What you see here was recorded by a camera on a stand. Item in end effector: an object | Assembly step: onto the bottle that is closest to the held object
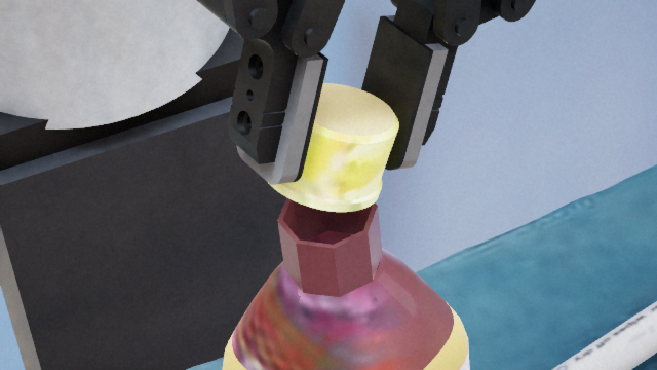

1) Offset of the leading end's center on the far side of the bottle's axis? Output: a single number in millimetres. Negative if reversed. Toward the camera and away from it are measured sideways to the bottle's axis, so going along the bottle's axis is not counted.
-0.1

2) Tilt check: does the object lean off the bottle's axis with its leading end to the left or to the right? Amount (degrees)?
left, 20°

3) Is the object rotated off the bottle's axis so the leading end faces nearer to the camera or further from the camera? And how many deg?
nearer, 12°

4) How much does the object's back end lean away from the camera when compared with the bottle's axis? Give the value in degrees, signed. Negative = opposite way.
12
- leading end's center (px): [320, 180]
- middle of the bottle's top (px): [327, 212]
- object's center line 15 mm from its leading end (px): [334, 133]
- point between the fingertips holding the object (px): [330, 140]
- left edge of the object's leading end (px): [260, 168]
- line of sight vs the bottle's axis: 46°
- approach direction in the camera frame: [0.08, 0.73, 0.68]
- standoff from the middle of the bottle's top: 12.5 mm
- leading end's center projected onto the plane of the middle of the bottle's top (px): [324, 213]
